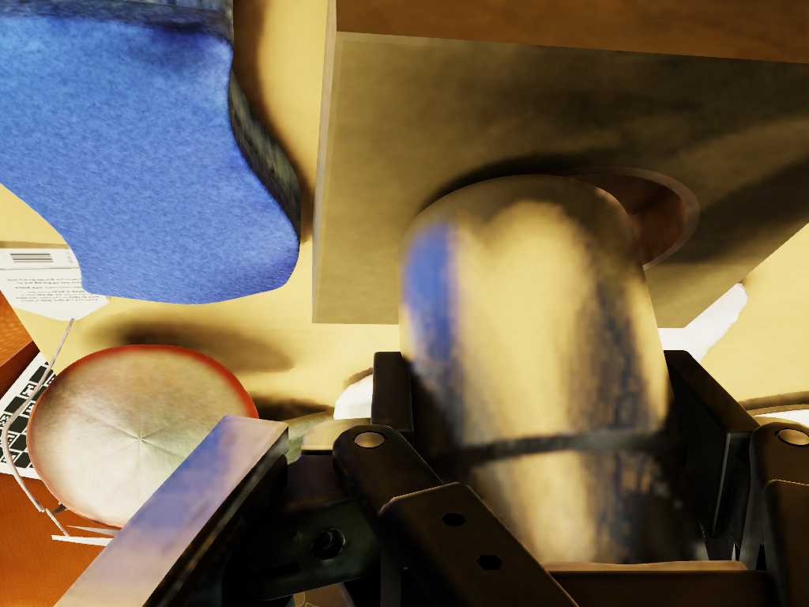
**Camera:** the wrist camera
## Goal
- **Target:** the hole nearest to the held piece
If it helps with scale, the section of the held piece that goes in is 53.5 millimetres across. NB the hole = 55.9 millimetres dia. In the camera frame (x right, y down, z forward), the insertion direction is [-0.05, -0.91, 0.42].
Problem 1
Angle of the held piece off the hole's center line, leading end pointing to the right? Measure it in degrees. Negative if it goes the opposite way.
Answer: -1

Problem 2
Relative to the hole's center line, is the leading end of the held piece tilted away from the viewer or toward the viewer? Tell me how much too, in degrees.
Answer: 1 degree away

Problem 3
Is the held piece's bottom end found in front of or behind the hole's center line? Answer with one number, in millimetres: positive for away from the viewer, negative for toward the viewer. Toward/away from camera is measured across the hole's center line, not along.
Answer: -13.6

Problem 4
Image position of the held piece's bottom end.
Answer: [510, 231]

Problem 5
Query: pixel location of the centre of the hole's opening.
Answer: [567, 239]

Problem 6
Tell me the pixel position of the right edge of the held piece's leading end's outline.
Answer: [618, 214]

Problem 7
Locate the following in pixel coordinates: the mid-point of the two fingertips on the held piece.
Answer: [526, 386]

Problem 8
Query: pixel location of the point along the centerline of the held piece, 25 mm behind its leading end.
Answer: [524, 331]

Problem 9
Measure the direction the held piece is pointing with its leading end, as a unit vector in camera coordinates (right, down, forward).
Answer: [-0.06, -0.90, 0.44]

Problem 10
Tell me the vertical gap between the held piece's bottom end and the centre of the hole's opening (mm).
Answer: 3.2

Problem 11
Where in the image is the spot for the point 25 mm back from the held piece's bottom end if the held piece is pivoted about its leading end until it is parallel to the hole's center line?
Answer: [522, 332]

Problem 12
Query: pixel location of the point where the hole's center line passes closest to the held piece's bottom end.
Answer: [569, 250]

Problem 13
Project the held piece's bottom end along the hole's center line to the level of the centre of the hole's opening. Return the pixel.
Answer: [509, 219]
